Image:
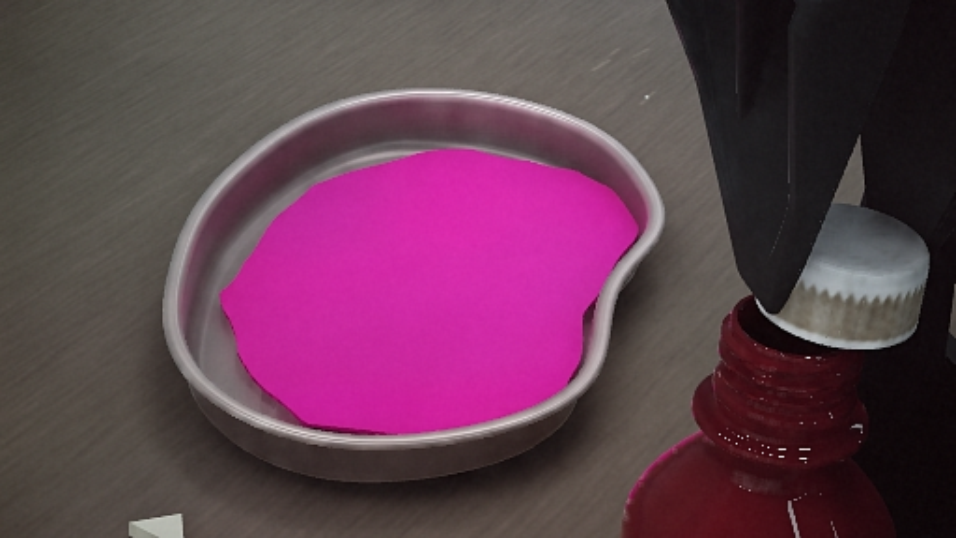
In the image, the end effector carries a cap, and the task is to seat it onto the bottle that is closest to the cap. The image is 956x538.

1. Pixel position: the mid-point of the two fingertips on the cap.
(820, 278)
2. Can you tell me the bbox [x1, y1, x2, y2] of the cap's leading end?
[754, 269, 917, 350]
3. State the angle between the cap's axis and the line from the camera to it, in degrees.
63
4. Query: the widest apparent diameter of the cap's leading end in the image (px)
165
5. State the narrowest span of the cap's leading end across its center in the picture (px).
75
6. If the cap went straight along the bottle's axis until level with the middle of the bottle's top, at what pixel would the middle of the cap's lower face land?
(833, 322)
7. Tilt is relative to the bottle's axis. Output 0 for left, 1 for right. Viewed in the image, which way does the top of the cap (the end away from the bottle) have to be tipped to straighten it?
0
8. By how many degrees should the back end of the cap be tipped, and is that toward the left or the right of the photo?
2°, toward the left.
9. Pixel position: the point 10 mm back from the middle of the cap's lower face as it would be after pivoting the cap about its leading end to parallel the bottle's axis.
(843, 262)
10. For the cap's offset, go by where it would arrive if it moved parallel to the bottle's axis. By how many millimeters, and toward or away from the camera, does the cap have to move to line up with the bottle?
2.3 mm toward the camera.
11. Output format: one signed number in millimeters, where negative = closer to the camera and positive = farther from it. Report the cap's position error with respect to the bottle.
2.3
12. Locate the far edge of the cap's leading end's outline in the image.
(841, 272)
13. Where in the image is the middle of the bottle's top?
(795, 322)
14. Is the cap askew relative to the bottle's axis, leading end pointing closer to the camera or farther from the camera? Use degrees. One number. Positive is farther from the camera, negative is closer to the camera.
-3
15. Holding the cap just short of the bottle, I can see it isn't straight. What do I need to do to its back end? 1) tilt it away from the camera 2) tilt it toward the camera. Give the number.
2
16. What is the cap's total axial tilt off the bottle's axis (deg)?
4
